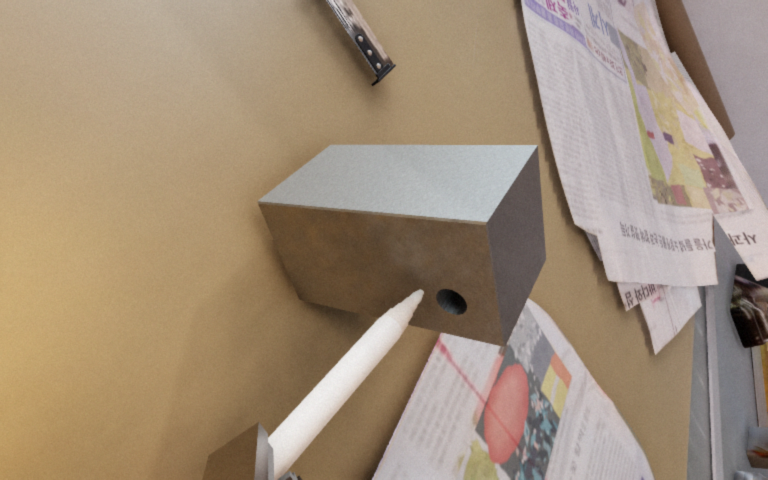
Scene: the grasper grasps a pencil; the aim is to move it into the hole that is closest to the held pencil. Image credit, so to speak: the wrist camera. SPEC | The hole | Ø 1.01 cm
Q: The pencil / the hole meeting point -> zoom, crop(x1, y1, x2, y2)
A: crop(360, 220, 500, 360)
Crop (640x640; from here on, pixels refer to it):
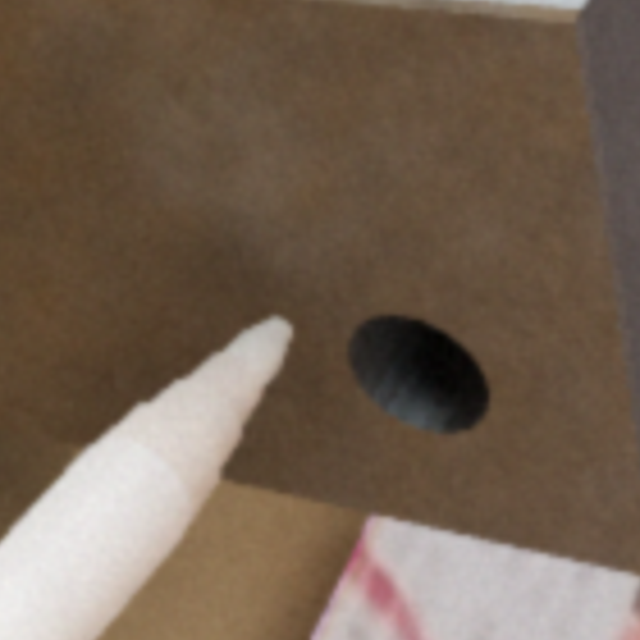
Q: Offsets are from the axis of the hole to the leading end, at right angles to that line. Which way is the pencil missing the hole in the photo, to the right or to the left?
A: It's missing it to the left.
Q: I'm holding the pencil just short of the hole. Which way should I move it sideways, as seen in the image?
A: Right.
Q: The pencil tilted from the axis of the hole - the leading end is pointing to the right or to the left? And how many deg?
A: 5° right
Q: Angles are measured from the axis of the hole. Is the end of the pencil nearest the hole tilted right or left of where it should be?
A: right
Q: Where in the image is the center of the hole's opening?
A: (417, 375)
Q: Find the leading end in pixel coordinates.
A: (283, 324)
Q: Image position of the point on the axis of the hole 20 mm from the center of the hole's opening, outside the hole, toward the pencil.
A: (284, 589)
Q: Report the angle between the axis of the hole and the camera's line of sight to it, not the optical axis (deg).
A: 50
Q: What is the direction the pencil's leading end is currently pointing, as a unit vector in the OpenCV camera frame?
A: [0.57, -0.52, 0.63]
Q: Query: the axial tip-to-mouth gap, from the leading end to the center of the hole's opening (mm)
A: 2.1
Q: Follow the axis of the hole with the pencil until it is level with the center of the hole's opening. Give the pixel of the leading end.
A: (297, 304)
